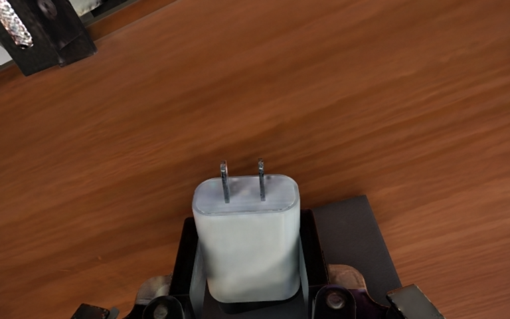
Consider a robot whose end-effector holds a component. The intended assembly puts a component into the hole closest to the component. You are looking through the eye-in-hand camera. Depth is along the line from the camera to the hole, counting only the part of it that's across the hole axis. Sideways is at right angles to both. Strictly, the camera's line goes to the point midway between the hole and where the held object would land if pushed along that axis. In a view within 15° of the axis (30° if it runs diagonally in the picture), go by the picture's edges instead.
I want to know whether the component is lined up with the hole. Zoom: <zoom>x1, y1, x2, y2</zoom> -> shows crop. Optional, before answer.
<zoom>90, 89, 320, 319</zoom>
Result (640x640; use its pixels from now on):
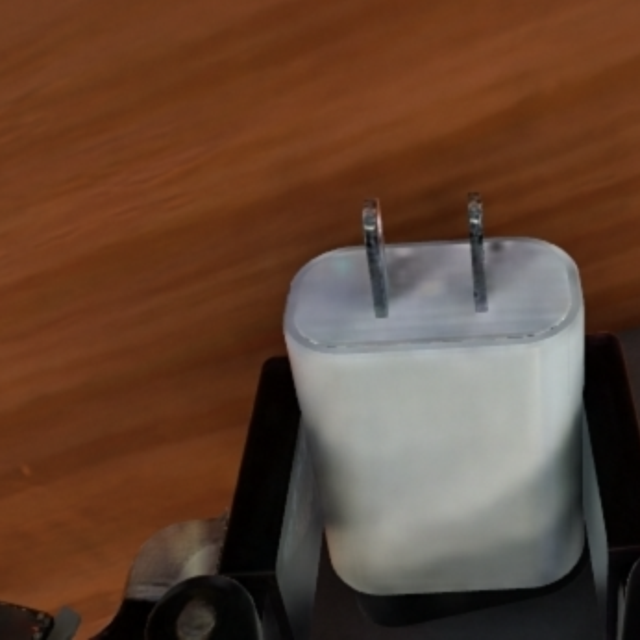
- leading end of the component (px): (456, 529)
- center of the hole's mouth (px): (471, 545)
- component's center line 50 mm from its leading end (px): (430, 274)
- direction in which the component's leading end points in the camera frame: [0.07, 0.83, 0.55]
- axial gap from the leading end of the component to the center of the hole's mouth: 0.0077 m
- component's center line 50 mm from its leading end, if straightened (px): (331, 291)
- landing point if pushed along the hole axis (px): (472, 559)
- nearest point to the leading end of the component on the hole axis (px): (456, 515)

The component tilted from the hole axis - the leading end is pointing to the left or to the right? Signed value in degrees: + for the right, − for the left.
-14

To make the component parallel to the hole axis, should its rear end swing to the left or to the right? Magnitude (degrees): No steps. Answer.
left, 14°

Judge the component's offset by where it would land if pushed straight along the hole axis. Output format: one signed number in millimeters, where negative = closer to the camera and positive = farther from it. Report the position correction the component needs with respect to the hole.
2.7

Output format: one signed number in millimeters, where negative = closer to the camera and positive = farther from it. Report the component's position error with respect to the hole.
-2.7
